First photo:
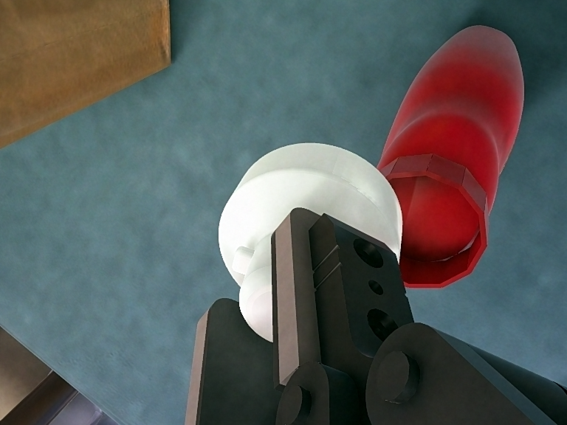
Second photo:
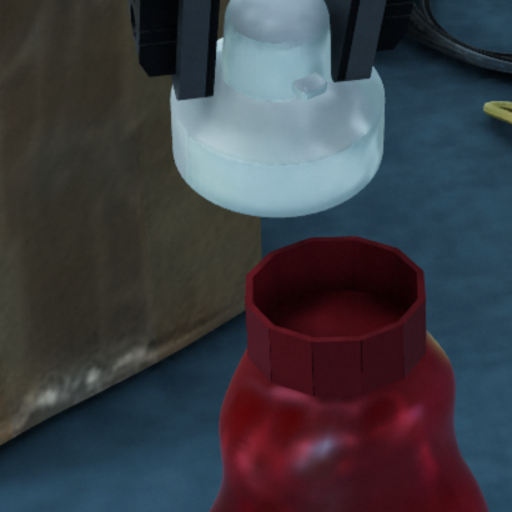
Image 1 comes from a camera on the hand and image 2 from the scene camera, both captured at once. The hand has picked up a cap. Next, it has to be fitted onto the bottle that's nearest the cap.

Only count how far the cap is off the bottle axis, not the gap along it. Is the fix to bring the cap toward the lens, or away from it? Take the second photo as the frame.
Toward the lens, 23 mm.
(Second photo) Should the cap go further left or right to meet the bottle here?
right
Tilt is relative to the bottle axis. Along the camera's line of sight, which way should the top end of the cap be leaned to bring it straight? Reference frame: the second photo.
Away from the camera
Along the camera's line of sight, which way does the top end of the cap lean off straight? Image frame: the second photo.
Toward the camera
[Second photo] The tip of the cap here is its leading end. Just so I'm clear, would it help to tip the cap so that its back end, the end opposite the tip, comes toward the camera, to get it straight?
No
